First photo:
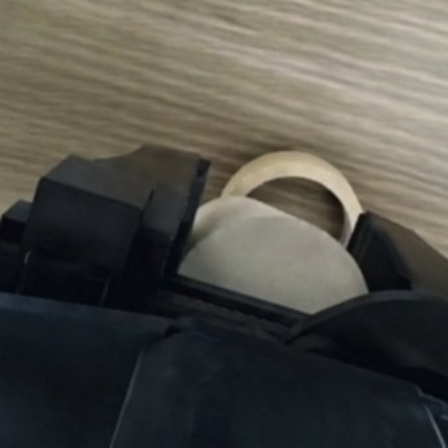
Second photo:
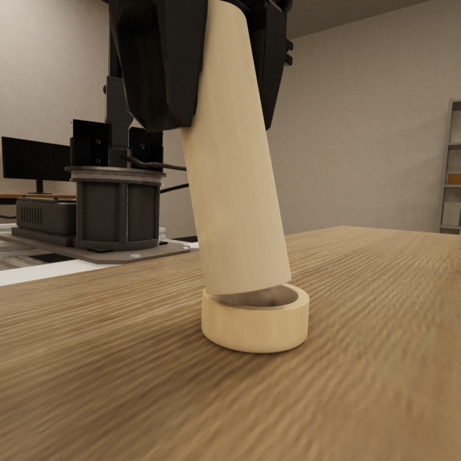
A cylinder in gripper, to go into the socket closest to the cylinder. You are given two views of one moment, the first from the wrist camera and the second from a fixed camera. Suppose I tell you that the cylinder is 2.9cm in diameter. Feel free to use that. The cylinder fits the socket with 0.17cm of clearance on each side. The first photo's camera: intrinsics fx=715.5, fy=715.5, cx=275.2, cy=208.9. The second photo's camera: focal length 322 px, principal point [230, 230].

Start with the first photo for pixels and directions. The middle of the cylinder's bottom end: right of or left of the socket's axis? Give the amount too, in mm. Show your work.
Leading end at [234, 251], socket at [290, 235]
Gap along the axis ≈ 6.7 mm
Pushed straight in, it lands at [234, 243]
Its miss has a component of 56.4 px left
Scale that way ≈ 3.71 px/mm
Offset = 56.4 / 3.71 = 15.2 mm
=> Left, 15.2 mm
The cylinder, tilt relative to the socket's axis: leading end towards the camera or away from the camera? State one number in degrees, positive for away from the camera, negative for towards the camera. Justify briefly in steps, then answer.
Leading end at [234, 251]
50 mm back along its center line: [247, 278]
If it were straight, that would be at [230, 338]
The difference has a component of 54.9 px towards the camera
At about 4.79 px/mm, that's 54.9 / 4.79 = 11.5 mm
Its rear end leans asin(11.5 / 50) = 13° that way, so its leading end points away from the camera
=> 13
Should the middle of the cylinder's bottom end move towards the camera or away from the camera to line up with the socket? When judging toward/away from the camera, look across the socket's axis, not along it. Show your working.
The first photo: leading end at [234, 251], socket at [290, 235]
The second photo: leading end at [248, 285], socket at [255, 291]
Let g be the gap along the axis, d the offset away from the first photo's camera, and s the offset to the right in the first photo
s ≈ -15.2 mm
In the first photo it looks 1.3 mm out along the axis: 0.32 g + 0.94 d + 0.12 s = 1.3
In the second photo it looks 2.0 mm out along the axis: 0.96 g - 0.06 d + 0.28 s = 2.0
Solving: g = 6.6 mm, d = 1.1 mm
=> Towards
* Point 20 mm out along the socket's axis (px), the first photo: [295, 262]
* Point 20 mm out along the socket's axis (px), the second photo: [257, 240]
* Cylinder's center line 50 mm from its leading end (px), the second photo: [224, 141]
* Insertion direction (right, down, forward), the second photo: [-0.03, 0.99, 0.11]
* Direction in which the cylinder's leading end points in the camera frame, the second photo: [0.16, 0.99, -0.04]
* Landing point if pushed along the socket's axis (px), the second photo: [247, 304]
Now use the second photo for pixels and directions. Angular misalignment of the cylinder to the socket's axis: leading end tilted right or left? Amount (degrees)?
Right, 12°
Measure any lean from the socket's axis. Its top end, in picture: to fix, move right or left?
right
